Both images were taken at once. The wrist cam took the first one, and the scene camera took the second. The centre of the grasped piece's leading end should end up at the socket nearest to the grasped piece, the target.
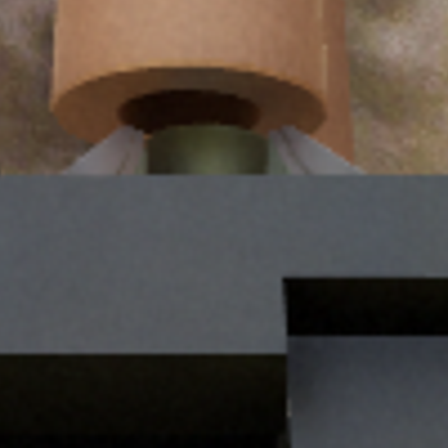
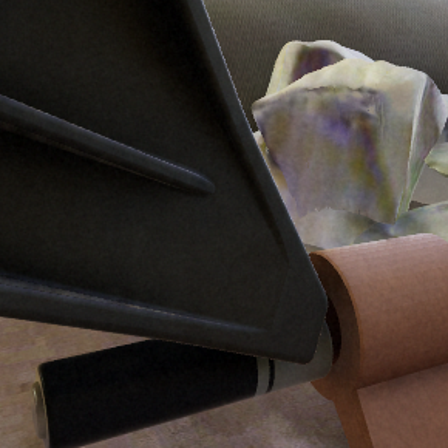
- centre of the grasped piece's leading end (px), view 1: (206, 133)
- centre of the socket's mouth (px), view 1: (189, 115)
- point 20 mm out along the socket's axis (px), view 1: (190, 327)
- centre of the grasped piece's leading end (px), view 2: (321, 339)
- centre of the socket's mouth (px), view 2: (321, 326)
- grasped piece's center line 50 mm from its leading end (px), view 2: (38, 411)
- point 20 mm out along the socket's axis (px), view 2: (224, 349)
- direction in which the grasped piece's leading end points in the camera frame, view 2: [0.84, -0.09, 0.54]
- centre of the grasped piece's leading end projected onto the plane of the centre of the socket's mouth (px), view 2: (326, 337)
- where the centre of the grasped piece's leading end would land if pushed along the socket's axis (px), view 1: (206, 121)
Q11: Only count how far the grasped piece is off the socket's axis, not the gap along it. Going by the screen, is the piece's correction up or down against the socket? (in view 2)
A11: The correction is up on the screen.
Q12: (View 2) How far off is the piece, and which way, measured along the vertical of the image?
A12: 2.3 mm toward the bottom
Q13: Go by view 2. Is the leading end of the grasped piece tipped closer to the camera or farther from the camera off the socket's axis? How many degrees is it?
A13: closer, 0.2°
